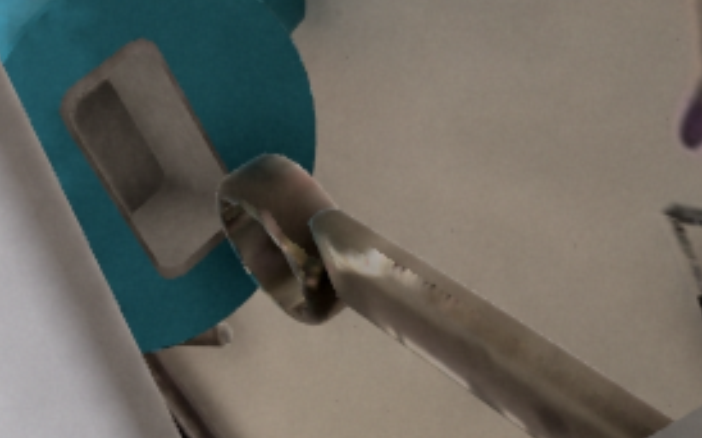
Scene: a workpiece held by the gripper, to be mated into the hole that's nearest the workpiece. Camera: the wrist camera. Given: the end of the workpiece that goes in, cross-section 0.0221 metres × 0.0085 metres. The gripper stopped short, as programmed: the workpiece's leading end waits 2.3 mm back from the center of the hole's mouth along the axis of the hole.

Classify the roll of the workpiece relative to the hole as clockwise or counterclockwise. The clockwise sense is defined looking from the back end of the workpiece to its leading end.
clockwise
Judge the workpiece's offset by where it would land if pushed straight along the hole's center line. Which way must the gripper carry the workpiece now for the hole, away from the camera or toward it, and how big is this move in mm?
Toward the camera, 14 mm.
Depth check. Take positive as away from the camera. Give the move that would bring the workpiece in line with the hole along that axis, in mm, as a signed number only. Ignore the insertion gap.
-14
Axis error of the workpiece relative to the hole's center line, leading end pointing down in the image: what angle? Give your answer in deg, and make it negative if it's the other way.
-7.1
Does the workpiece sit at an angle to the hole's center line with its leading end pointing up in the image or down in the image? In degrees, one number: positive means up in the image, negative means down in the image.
7.1
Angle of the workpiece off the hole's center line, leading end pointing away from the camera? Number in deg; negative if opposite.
0.4
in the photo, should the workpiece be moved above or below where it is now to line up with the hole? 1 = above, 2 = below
1
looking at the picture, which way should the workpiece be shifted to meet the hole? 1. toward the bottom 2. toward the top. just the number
2
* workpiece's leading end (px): (245, 212)
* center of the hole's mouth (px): (157, 161)
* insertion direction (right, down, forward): [-0.63, -0.17, 0.76]
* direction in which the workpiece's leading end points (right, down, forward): [-0.58, -0.28, 0.77]
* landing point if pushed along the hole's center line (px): (235, 208)
